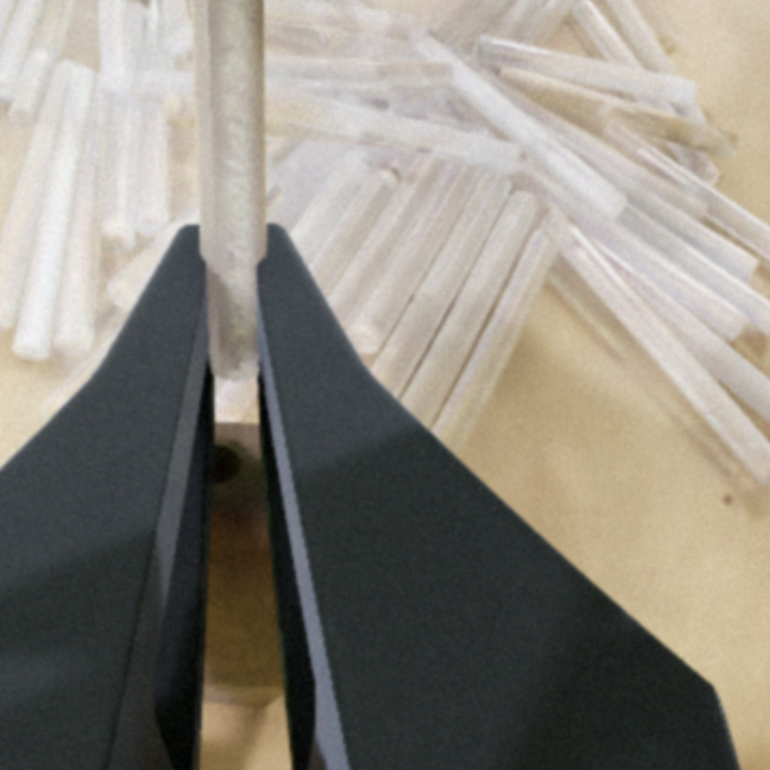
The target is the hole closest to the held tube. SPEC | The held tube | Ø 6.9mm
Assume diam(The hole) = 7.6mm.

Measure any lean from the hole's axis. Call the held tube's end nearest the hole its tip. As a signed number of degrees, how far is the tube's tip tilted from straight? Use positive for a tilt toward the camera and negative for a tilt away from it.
-3°
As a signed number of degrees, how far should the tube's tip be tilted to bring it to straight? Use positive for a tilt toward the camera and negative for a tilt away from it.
+3°
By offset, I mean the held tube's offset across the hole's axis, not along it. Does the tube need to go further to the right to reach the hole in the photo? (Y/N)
N
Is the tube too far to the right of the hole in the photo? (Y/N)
Y
